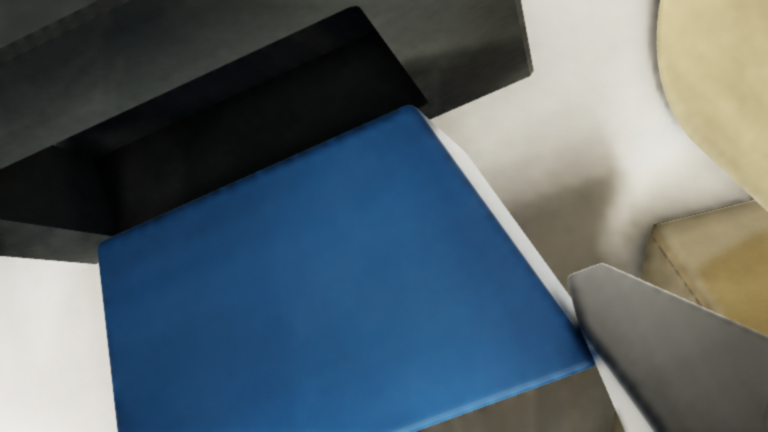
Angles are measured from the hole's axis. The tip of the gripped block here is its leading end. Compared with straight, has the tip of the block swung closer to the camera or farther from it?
closer
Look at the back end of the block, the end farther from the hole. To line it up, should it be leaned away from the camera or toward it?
Toward it
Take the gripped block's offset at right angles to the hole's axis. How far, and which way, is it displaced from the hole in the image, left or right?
8 mm right
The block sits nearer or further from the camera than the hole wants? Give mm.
Further, 13 mm.
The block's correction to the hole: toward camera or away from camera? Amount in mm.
Toward camera, 13 mm.
